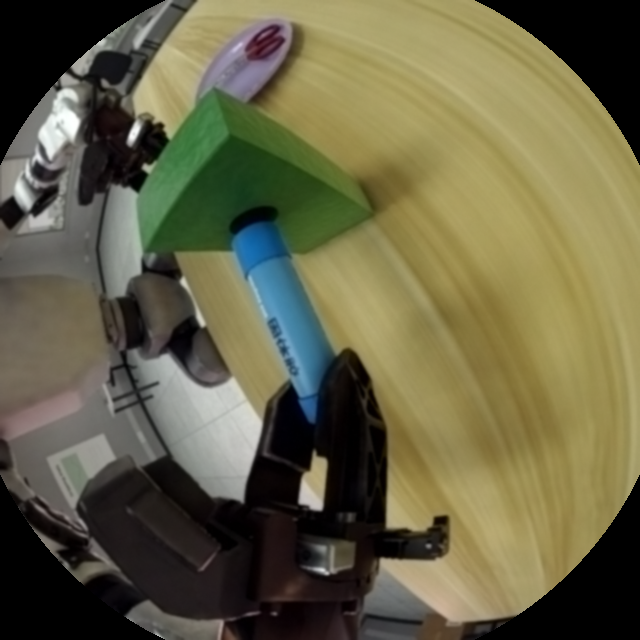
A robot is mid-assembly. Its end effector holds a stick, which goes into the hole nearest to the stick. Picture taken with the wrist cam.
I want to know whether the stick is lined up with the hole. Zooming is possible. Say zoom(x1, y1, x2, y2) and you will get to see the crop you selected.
zoom(120, 130, 410, 420)
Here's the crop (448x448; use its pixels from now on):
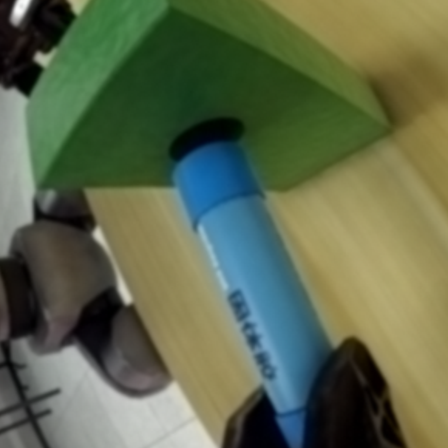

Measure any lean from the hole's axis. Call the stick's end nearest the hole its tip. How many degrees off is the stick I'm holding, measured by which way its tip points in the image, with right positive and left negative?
-2°

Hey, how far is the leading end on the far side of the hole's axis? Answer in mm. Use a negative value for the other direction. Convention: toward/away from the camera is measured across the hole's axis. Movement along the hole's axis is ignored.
3.1

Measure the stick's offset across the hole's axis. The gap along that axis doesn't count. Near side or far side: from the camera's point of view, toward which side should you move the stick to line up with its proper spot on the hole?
Near side

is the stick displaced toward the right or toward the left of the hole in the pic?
toward the left

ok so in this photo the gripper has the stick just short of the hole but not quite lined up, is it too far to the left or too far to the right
too far to the left

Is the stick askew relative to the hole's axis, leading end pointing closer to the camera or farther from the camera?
farther

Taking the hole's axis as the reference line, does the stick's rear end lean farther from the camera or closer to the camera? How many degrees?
6° closer

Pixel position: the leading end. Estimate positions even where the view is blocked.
(208, 165)

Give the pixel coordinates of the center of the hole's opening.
(207, 141)

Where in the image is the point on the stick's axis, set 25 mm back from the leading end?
(234, 226)

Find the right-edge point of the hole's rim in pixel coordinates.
(245, 127)

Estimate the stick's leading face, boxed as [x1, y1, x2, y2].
[172, 140, 243, 187]

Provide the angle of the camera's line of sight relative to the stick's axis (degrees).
60

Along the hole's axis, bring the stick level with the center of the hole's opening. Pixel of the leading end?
(202, 147)
